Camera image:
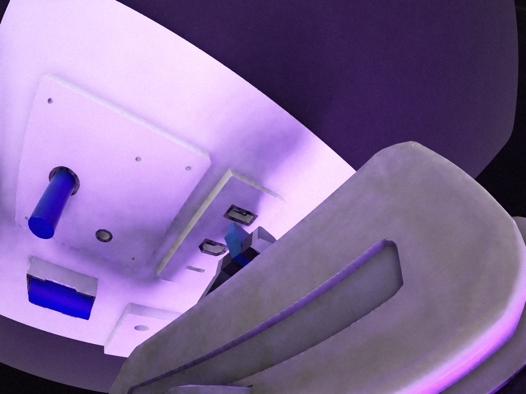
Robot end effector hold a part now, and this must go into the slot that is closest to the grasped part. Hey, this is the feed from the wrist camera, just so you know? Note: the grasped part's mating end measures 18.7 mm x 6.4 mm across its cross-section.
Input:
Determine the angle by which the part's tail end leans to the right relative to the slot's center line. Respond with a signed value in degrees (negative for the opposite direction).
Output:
-7

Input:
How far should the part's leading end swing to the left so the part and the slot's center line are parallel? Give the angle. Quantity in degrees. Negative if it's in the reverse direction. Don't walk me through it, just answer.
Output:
7

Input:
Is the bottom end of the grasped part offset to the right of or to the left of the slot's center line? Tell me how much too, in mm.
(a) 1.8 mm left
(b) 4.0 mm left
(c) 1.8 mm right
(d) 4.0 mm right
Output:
b

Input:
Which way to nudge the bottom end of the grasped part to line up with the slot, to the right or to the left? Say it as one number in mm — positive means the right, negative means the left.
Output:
4.0

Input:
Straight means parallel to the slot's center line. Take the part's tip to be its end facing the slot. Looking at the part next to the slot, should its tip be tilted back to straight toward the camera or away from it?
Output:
Its tip should be tilted back toward the camera.

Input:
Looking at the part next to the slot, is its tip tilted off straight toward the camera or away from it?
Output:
Its tip is tilted off away from the camera.

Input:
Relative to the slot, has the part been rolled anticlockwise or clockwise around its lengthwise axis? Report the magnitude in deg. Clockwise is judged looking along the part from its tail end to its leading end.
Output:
Clockwise, 11°

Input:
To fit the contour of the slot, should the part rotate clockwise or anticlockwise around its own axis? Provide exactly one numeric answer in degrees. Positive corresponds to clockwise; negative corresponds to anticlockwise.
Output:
-11

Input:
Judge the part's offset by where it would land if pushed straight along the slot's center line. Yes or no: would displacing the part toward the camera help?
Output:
Yes

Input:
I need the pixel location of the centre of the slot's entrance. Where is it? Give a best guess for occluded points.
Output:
(241, 216)

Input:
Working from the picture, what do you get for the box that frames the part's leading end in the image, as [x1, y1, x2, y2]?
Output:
[227, 221, 253, 242]

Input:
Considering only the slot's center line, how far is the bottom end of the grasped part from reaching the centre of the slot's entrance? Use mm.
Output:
12.4 mm

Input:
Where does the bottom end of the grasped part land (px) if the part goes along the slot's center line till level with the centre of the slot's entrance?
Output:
(236, 220)

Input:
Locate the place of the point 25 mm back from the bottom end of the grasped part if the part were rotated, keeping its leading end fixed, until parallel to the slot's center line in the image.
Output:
(249, 260)

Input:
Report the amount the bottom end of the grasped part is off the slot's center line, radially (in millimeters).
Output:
4.5 mm
